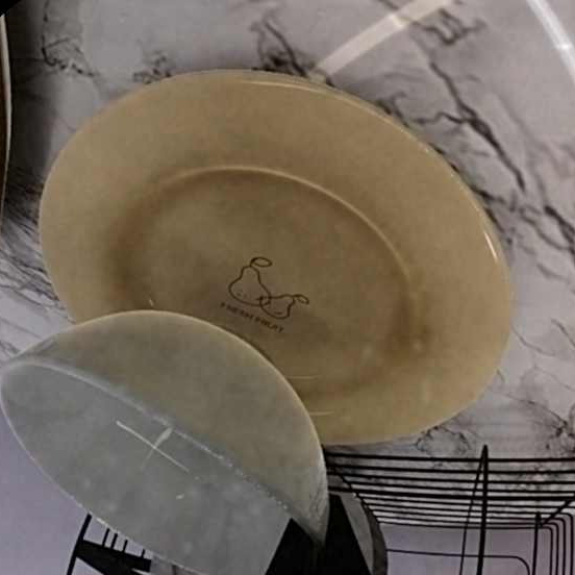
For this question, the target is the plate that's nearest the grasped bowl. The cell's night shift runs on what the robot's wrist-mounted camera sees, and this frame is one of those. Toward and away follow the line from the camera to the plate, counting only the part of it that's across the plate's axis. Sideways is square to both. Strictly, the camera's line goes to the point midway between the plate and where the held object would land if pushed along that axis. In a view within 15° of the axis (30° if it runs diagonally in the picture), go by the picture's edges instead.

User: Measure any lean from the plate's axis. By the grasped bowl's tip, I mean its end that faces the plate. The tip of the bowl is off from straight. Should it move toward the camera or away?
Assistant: toward
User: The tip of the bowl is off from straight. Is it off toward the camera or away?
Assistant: away
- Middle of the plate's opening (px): [242, 341]
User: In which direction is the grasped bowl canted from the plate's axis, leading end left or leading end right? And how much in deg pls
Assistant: Right, 9 deg
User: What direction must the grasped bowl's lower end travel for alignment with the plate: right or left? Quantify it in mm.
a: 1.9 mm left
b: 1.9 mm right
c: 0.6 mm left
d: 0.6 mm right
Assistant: b
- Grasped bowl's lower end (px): [223, 376]
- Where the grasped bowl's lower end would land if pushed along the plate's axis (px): [233, 351]
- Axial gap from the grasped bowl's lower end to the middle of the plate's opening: 12.5 mm
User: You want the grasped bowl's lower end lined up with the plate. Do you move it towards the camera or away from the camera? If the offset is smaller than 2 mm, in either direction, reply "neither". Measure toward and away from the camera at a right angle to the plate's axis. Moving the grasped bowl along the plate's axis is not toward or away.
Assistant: Towards
